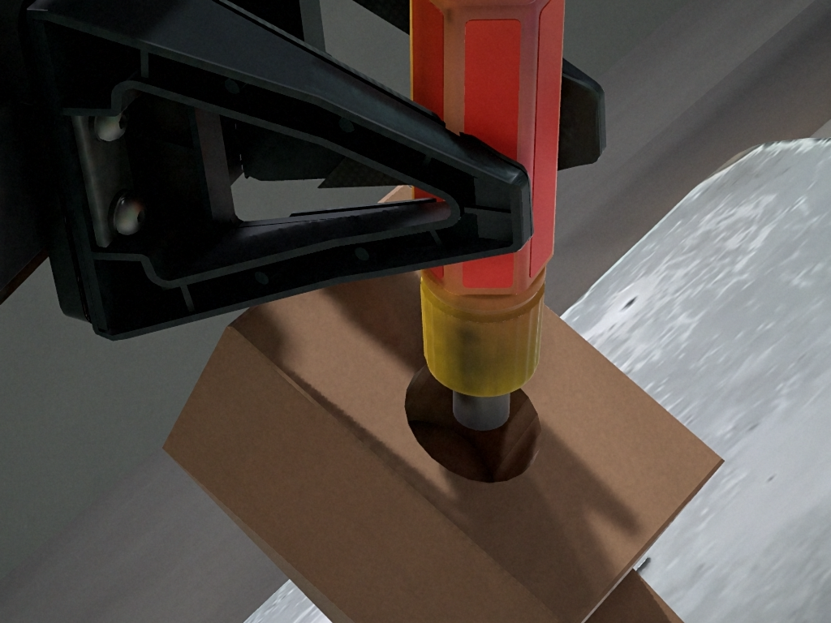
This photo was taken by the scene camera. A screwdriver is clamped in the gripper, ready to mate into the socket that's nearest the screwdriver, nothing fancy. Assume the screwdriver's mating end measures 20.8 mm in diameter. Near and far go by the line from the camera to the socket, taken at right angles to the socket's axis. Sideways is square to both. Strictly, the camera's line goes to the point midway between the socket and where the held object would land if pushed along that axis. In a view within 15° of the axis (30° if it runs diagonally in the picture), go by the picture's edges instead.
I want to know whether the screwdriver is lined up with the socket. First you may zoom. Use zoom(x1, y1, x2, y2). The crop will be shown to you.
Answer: zoom(321, 50, 831, 560)
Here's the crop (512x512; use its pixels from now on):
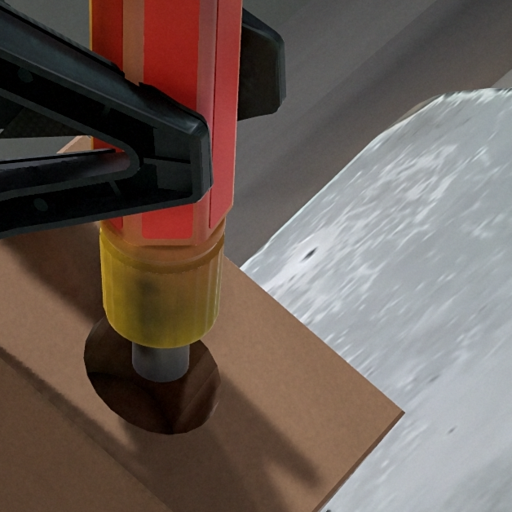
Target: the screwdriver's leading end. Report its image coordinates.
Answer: (160,365)
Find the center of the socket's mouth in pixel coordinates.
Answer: (152,370)
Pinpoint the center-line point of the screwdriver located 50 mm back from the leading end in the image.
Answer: (164,150)
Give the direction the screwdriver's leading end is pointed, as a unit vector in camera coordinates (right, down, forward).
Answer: [0.00, 0.75, 0.67]
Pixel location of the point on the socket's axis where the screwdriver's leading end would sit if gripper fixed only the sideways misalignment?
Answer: (158,362)
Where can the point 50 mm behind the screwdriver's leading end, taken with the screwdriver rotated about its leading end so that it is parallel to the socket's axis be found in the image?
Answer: (274,202)
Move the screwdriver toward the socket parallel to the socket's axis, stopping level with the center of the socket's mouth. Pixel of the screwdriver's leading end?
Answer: (154,373)
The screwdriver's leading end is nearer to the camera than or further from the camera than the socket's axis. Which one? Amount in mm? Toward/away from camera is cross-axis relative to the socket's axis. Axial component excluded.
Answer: 0 mm
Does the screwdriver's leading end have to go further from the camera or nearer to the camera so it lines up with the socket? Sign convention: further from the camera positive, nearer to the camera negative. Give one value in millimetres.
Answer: 0
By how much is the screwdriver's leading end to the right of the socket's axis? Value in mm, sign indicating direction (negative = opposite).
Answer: 1
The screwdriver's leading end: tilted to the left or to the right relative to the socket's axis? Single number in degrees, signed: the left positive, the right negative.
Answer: -24
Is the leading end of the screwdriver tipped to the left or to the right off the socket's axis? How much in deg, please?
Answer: Right, 24°
